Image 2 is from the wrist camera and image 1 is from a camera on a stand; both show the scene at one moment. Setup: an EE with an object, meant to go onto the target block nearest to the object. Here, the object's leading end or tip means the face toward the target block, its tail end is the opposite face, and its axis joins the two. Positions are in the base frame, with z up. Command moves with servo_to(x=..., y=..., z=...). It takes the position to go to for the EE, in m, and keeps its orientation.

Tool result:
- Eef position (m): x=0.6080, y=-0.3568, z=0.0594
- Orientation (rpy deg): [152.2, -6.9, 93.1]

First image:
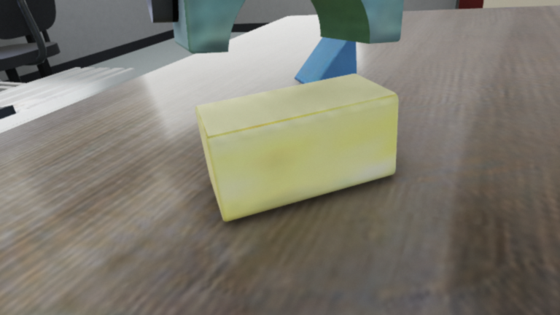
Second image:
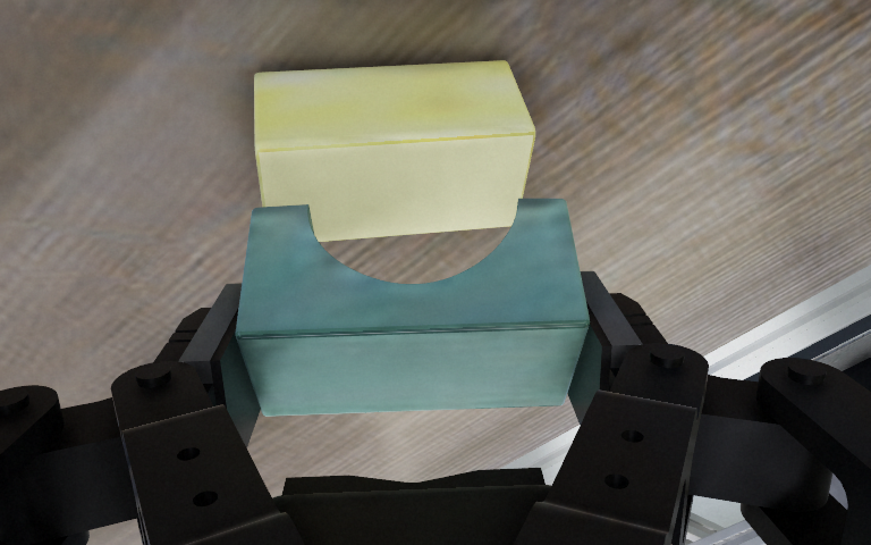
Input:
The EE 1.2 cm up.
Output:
servo_to(x=0.6080, y=-0.3568, z=0.0714)
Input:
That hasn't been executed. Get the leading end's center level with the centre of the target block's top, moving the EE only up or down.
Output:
servo_to(x=0.6080, y=-0.3568, z=0.0419)
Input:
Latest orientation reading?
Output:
[152.2, -6.9, 93.1]
